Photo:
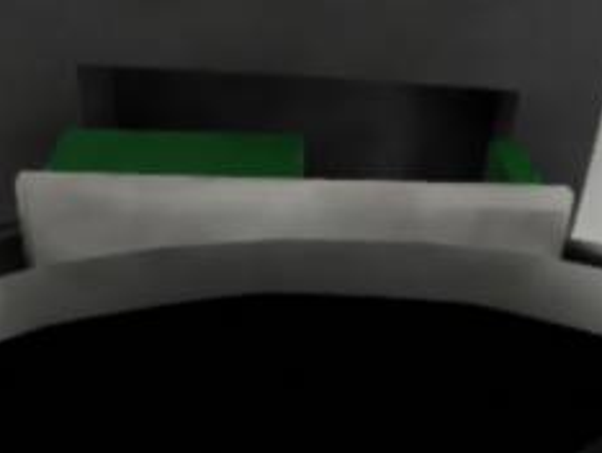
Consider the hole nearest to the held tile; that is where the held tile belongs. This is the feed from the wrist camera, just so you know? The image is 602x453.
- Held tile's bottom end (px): (287, 287)
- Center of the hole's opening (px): (291, 217)
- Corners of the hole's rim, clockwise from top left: (75, 64), (520, 91), (469, 341), (115, 311)
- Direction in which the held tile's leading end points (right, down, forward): [0.00, -0.43, 0.90]
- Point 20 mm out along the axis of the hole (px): (275, 317)
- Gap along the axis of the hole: 11 mm
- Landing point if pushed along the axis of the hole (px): (295, 237)
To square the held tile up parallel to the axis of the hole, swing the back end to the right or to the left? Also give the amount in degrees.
5° left
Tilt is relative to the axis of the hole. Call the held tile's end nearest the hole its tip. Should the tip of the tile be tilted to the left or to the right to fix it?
The tip should be tilted to the right.
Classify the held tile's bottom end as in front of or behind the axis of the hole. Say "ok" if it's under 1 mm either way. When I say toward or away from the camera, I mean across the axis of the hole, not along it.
Behind
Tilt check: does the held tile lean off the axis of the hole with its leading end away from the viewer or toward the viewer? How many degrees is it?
11° away
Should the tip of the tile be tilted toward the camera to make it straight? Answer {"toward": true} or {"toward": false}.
{"toward": true}
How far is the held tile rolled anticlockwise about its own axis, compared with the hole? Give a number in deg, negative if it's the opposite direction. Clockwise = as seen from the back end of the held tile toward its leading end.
-1
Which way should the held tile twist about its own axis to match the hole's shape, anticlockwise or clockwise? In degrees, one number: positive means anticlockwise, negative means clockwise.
1
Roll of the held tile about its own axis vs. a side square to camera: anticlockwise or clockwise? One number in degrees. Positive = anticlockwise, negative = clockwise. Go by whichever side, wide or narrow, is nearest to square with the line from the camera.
-2
